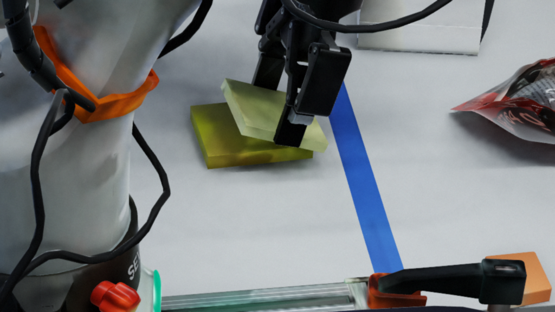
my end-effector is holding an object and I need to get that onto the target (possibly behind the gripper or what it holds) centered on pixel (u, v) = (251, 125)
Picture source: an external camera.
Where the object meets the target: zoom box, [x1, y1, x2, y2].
[130, 0, 430, 300]
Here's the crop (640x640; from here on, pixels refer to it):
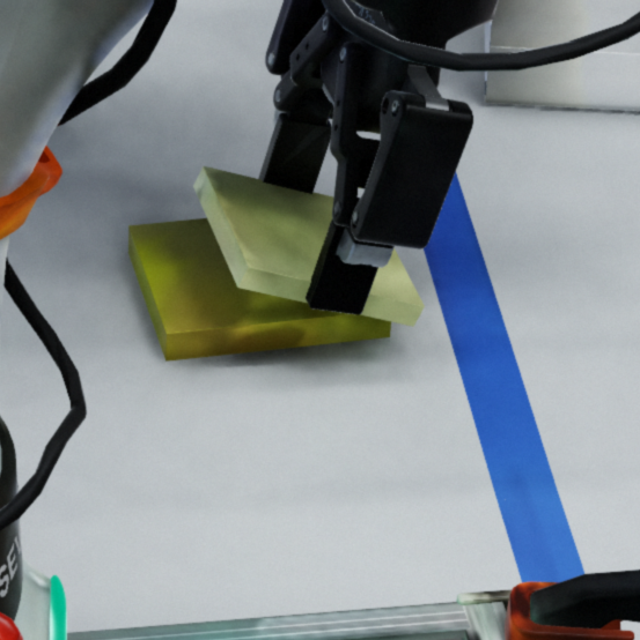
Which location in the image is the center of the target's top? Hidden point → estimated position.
(258, 266)
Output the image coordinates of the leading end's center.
(302, 255)
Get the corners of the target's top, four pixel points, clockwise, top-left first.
(127, 224), (345, 203), (393, 309), (165, 334)
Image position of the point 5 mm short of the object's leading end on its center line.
(307, 245)
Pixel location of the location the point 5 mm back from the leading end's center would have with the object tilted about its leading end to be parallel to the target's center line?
(302, 245)
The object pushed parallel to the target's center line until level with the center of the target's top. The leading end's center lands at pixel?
(300, 291)
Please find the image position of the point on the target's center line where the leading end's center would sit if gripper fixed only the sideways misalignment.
(259, 231)
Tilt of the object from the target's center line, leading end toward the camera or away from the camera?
toward
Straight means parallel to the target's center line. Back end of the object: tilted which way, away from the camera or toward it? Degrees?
Away from the camera, 8°
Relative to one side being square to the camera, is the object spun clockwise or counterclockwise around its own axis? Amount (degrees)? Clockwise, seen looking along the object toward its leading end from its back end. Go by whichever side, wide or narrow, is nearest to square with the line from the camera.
26° counterclockwise
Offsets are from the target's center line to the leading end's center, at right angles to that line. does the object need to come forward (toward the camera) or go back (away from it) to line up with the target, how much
back, 16 mm
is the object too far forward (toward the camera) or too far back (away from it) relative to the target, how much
too far forward, 16 mm
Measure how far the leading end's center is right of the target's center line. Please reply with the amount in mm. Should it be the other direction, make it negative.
17
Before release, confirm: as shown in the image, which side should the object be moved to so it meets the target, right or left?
Left
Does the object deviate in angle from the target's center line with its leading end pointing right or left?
left
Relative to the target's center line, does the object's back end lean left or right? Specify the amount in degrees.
20° right
